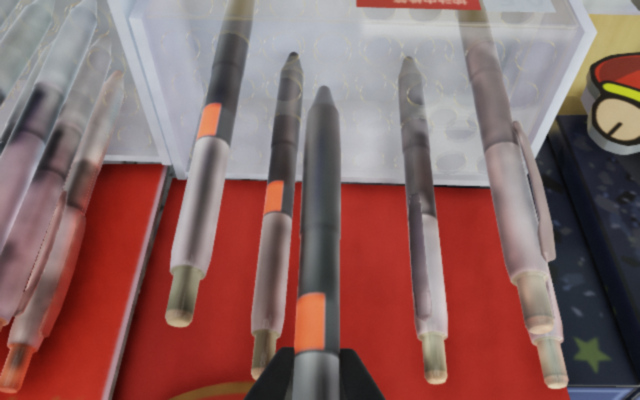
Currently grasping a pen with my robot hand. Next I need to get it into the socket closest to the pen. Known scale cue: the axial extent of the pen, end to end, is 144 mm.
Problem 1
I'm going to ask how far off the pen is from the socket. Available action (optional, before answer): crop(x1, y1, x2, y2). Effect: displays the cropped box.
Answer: crop(250, 0, 400, 150)
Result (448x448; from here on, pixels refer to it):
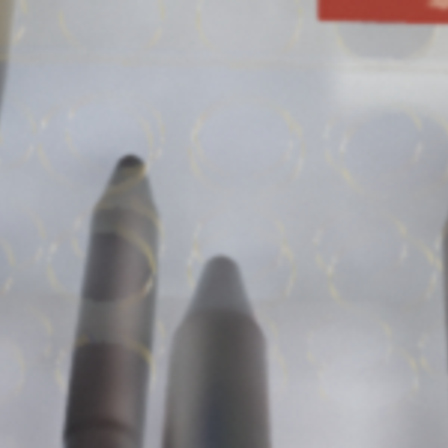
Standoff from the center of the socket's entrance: 16.8 mm
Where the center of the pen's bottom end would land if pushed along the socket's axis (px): (223, 171)
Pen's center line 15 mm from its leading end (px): (218, 359)
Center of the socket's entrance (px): (246, 154)
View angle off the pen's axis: 39.4 deg
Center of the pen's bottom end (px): (221, 263)
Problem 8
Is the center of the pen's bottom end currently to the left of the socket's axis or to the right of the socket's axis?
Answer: Left
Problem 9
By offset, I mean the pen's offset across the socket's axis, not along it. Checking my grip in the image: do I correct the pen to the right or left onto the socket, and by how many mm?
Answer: Right, 2.6 mm
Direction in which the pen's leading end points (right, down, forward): [0.02, -0.78, 0.62]
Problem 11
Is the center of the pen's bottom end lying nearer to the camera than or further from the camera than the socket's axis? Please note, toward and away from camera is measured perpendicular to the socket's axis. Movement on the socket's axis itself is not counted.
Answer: Further
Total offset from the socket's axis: 3.4 mm
